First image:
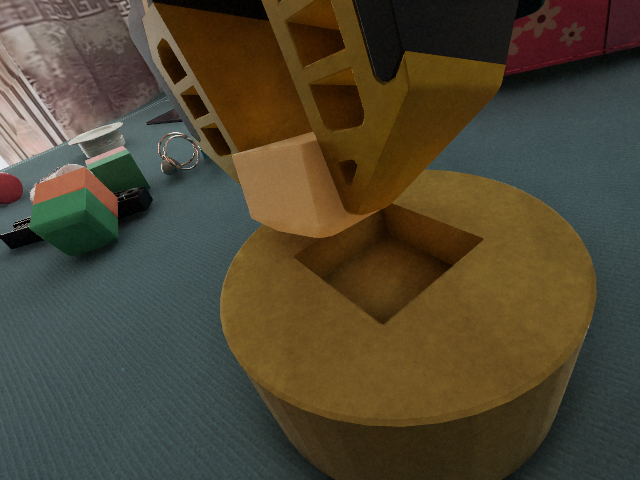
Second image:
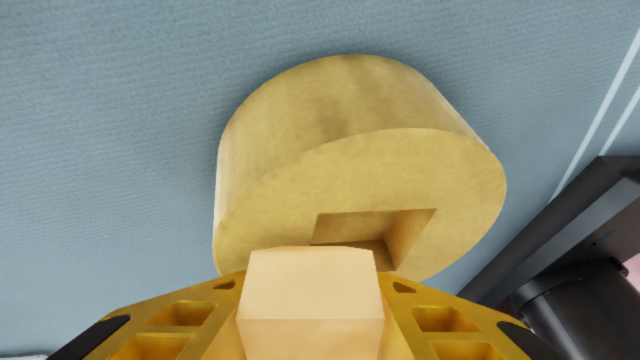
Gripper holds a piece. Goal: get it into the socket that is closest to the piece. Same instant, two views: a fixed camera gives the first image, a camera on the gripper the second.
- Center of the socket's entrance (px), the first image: [381, 248]
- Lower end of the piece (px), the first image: [328, 218]
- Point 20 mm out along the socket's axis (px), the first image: [371, 184]
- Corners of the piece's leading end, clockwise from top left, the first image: [266, 231], [329, 201], [392, 204], [326, 242]
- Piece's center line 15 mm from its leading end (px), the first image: [316, 169]
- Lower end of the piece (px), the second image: [313, 274]
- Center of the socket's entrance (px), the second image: [363, 247]
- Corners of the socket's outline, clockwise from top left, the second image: [317, 213], [437, 208], [396, 270], [300, 280]
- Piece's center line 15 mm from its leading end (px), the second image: [312, 320]
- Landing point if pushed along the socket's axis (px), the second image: [310, 258]
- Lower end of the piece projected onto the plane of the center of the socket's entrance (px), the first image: [332, 233]

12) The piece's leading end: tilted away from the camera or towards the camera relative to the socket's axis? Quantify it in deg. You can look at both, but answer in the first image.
15° towards

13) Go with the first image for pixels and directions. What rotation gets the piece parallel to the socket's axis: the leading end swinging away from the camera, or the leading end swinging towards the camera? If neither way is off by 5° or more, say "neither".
Away

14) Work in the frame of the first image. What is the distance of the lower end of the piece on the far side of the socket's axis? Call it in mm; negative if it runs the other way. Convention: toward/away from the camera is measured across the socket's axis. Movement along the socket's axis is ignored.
12.0

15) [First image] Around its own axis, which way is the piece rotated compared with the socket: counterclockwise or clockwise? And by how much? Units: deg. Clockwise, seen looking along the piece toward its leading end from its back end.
9° counterclockwise
